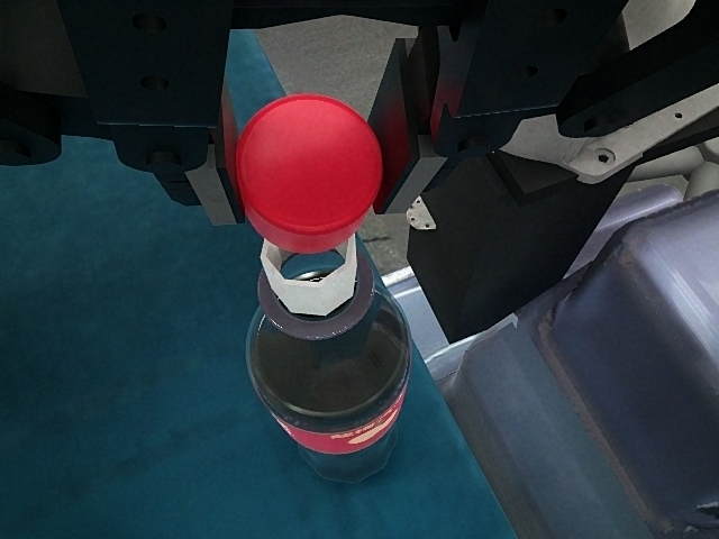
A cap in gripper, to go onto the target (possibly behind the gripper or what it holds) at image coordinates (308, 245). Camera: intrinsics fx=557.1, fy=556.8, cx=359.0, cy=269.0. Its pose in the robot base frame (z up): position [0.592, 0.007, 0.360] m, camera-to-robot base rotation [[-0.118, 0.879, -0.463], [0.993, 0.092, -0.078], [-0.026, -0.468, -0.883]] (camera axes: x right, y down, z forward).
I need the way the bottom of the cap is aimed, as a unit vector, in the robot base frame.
[-0.29, -0.19, -0.94]
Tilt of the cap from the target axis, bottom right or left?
left
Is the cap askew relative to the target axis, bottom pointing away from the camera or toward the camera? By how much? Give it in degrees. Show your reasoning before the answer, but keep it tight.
If it were straight, the cap would be seen about 37° from end-on
It's seen about 18° from end-on
Its rear end leans 37 - 18 = 19° toward the camera, so its bottom points away from the camera
So: away, 19°
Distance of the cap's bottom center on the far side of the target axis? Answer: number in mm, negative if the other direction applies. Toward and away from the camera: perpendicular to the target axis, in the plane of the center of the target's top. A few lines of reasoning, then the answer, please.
Bottom at [306, 191], target at [308, 245]
Gap along the axis ≈ 15.7 mm
Pushed straight on, it lands at [313, 226]
Its miss has a component of 17.6 px away from the camera
Scale that way ≈ 3.28 px/mm
Offset = 17.6 / 3.28 = 5.4 mm
So: 5.4
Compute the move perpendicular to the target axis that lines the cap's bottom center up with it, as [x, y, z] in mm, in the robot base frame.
[5.8, -0.4, 0.0]
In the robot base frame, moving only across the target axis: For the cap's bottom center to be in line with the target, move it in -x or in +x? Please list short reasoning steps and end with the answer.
Move right ≈ -2.2 mm, along [-0.32, 0.95, 0.00]
Move away from the camera ≈ -5.4 mm, along [-0.95, -0.32, 0.00]
x: -2.2 × -0.32 + -5.4 × -0.95 = 5.8 mm
So: +x
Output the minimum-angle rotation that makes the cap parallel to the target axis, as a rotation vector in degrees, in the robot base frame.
[11, -17, 0]
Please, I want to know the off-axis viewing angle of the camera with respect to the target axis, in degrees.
31°
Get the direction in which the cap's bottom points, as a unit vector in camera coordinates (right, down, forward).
[-0.14, 0.17, 0.98]
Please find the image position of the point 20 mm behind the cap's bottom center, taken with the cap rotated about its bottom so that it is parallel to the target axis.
[295, 133]
